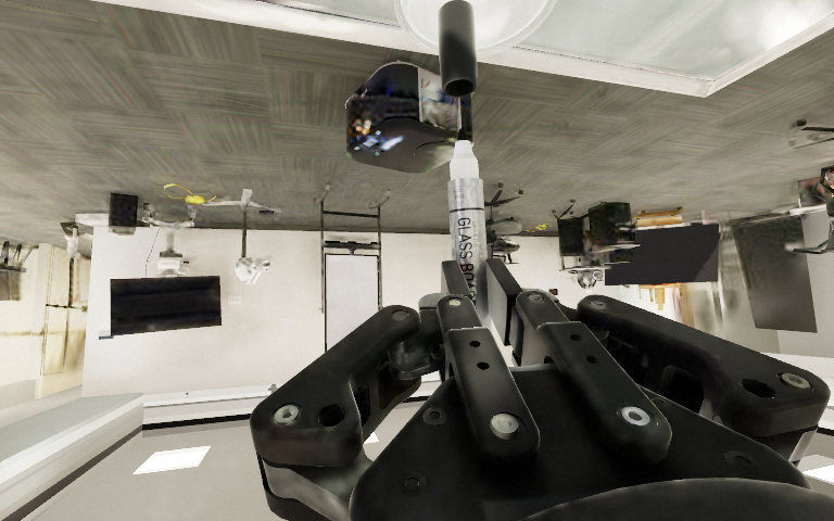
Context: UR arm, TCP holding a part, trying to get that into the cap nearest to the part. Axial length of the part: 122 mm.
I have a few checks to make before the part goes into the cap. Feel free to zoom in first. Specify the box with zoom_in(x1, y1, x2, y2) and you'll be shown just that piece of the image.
zoom_in(400, 50, 540, 190)
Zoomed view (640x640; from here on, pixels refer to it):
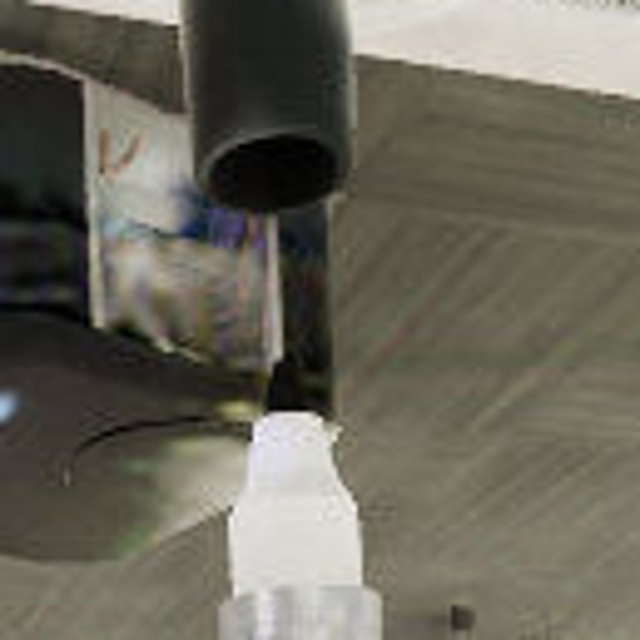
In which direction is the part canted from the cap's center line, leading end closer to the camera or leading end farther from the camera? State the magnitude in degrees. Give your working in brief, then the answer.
If it were straight, the part would be seen about 64° from end-on
It's seen about 70° from end-on
Its tail end leans 70 - 64 = 6° farther from the camera, so its leading end points closer to the camera
Final answer: closer, 6°
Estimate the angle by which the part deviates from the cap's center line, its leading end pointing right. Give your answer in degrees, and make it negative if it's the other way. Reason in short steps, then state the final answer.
Leading end at [283, 358]
20 mm back along its center line: [295, 560]
If it were straight, that would be at [294, 554]
The difference has a component of 1.1 px right
At about 10.37 px/mm, that's 1.1 / 10.37 = 0.1 mm
Its tail end leans asin(0.1 / 20) = 0° that way
Final answer: 0
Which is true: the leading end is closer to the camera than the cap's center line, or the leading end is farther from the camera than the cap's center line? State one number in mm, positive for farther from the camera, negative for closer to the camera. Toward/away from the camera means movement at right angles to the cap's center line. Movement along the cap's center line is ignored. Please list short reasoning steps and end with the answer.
Leading end at [283, 358], cap at [274, 174]
Gap along the axis ≈ 20.4 mm
Pushed straight in, it lands at [273, 165]
Its miss has a component of 9.7 px closer to the camera
Scale that way ≈ 5.65 px/mm
Offset = 9.7 / 5.65 = 1.7 mm
Final answer: -1.7
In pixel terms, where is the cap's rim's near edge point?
[271, 135]
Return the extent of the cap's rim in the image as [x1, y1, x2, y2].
[207, 135, 340, 211]
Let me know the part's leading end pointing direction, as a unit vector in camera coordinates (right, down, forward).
[-0.06, -1.00, 0.03]
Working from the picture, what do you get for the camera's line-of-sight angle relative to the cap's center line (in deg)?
59°
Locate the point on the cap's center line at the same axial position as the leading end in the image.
[284, 366]
